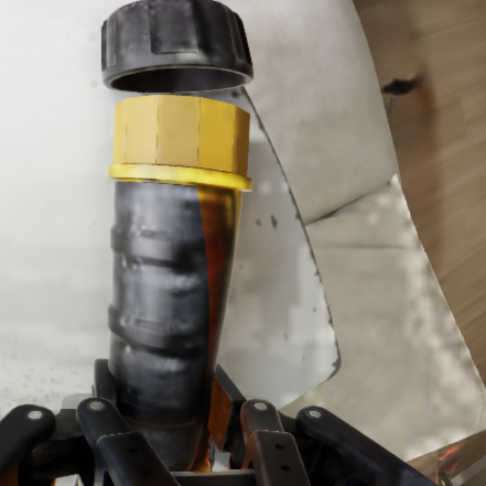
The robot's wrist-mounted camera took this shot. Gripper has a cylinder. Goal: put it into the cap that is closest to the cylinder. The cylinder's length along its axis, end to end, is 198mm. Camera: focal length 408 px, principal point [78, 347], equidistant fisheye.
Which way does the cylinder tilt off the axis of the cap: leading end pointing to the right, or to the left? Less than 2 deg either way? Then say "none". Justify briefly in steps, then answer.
Leading end at [183, 110]
50 mm back along its center line: [174, 250]
If it were straight, that would be at [190, 249]
The difference has a component of 15.4 px to the left
At about 2.78 px/mm, that's 15.4 / 2.78 = 5.5 mm
Its rear end leans asin(5.5 / 50) = 6° that way, so its leading end points to the right
Answer: right

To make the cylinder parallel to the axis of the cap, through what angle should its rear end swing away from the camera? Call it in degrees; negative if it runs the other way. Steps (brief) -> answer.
If it were straight, the cylinder would be seen about 83° from end-on
It's seen about 78° from end-on
Its rear end leans 83 - 78 = 5° nearer to the camera, so its leading end points further from the camera
Answer: 5
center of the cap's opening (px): [178, 81]
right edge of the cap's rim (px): [246, 81]
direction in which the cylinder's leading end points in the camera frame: [0.03, -0.92, -0.38]
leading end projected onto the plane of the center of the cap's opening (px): [180, 80]
